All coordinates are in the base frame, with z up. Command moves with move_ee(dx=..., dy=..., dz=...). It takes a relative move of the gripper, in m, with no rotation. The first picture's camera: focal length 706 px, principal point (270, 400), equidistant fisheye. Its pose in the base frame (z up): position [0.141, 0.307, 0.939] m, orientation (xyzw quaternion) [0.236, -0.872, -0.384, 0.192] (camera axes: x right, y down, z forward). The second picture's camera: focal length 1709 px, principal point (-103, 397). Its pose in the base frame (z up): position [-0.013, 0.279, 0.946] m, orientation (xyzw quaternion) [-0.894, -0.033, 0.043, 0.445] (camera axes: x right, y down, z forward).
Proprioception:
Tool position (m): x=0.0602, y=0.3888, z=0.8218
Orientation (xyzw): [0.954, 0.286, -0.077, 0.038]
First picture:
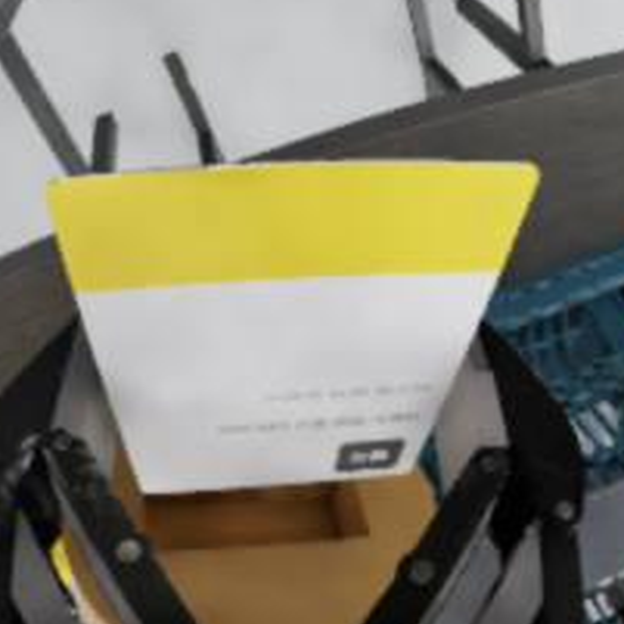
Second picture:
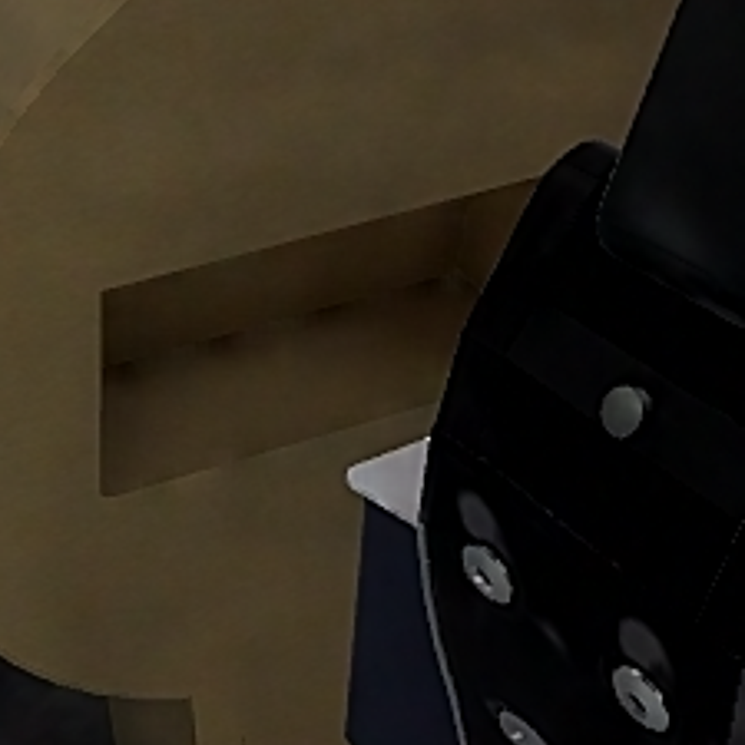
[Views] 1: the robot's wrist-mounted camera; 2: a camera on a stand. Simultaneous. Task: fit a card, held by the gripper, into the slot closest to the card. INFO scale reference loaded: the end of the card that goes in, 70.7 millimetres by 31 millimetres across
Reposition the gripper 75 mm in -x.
move_ee(dx=-0.0750, dy=0.0000, dz=0.0000)
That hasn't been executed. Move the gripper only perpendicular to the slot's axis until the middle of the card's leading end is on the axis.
move_ee(dx=-0.0007, dy=-0.0004, dz=-0.0042)
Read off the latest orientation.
[0.954, 0.286, -0.077, 0.038]
